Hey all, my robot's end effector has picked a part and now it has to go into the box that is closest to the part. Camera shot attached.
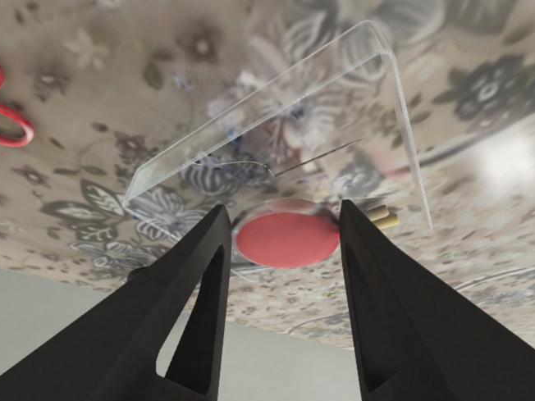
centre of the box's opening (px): [288, 219]
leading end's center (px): [285, 233]
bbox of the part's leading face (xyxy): [230, 196, 340, 259]
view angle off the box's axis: 51.6 degrees
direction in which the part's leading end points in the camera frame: [-0.03, -0.83, 0.56]
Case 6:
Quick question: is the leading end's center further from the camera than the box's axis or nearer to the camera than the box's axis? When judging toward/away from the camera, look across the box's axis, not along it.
further
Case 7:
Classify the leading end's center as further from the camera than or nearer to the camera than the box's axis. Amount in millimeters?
7.2 mm further
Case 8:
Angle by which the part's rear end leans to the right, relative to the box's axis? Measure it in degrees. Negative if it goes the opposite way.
0.6
